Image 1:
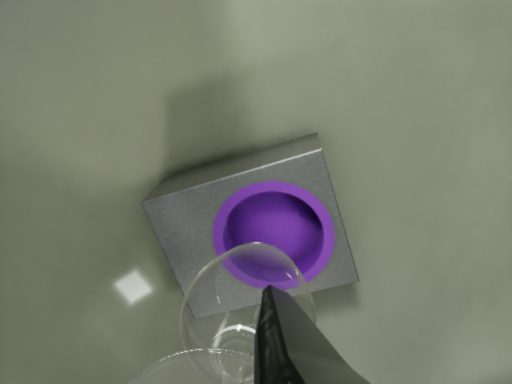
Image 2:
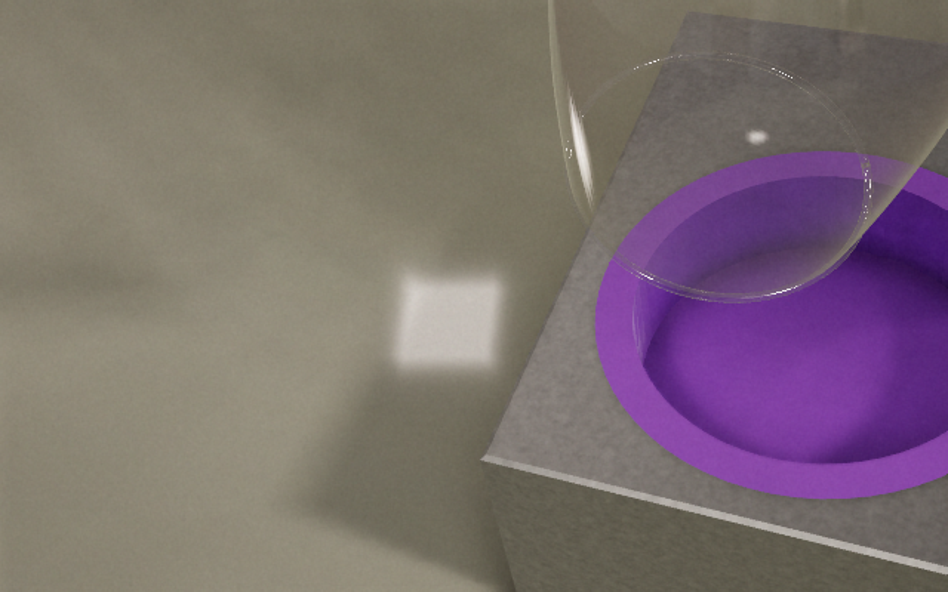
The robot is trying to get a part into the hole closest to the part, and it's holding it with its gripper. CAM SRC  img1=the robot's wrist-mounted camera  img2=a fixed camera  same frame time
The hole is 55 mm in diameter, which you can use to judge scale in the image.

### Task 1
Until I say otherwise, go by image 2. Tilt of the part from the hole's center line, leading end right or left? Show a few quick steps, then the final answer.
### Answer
Leading end at [717, 173]
30 mm back along its center line: [753, 42]
If it were straight, that would be at [707, 20]
The difference has a component of 45.4 px right
At about 7.37 px/mm, that's 45.4 / 7.37 = 6.2 mm
Its tail end leans asin(6.2 / 30) = 12° that way, so its leading end points left
Answer: left
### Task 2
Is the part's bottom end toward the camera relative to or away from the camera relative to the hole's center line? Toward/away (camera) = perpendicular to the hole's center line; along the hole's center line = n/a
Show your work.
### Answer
Image 2: leading end at [717, 173], hole at [819, 309]
Image 1: leading end at [256, 284], hole at [272, 238]
Let g be the gap along the axis, d the offset away from image 2's camera, and s the offset to the right in image 2
s ≈ -14.5 mm
In image 2 it looks 20.7 mm out along the axis: 0.64 g + 0.77 d + 0.04 s = 20.7
In image 1 it looks -6.4 mm across the axis (right is positive): -0.78 d - 0.62 s = -6.4
Solving: g = 9.5 mm, d = 19.7 mm
Answer: away
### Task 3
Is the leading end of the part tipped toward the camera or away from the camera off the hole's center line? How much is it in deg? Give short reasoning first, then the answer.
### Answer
If it were straight, the part would be seen about 45° from end-on
It's seen about 38° from end-on
Its tail end leans 45 - 38 = 7° toward the camera, so its leading end points away from the camera
Answer: 7 deg away
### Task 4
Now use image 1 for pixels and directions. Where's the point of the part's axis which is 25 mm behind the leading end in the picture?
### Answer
[252, 301]
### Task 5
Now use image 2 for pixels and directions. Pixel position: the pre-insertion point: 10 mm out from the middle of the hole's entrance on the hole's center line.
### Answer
[819, 264]
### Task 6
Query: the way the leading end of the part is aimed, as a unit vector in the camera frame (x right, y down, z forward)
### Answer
[-0.03, 0.53, 0.85]
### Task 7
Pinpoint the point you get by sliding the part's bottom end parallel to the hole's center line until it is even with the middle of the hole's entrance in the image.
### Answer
[719, 215]
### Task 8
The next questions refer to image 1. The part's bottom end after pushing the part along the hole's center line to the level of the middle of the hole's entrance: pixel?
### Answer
[258, 274]
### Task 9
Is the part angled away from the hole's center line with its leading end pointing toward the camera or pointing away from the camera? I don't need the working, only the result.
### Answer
away
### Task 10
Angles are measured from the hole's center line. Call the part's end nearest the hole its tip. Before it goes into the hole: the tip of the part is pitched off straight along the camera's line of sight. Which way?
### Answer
Away from the lens
